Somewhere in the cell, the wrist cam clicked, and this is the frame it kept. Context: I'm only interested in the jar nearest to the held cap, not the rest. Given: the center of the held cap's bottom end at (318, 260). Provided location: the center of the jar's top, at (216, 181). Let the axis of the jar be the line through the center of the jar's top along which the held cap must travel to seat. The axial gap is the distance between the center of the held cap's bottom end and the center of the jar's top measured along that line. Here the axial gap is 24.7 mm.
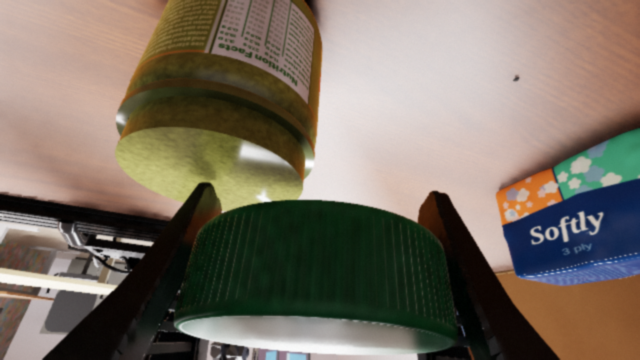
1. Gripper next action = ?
Swing the held cap's back end 8° away from the camera, pivoting on its leading end. Shift the held cap 34.4 mm left and 12.0 mm away from the camera. Then guide it straight on.
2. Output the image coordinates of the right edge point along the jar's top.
(302, 194)
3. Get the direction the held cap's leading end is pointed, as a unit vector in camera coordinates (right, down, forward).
[0.05, -0.82, 0.58]
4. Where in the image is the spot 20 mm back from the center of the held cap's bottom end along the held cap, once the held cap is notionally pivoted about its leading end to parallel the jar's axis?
(313, 340)
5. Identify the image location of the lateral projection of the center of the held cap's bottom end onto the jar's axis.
(197, 255)
